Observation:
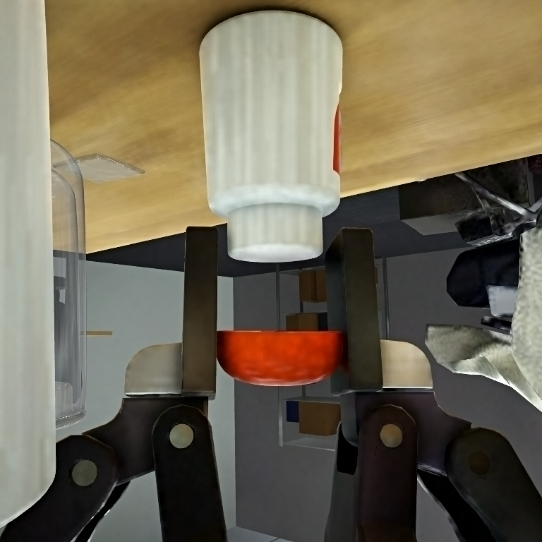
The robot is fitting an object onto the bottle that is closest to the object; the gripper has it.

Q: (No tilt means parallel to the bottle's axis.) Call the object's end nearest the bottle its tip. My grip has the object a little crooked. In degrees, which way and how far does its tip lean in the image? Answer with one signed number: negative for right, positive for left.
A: -2°

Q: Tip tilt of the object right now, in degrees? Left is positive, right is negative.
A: -2°

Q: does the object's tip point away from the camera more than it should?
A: no

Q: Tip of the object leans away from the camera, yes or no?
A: No

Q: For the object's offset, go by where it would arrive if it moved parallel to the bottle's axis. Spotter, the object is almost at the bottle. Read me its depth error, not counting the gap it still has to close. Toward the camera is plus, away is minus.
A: -3 mm
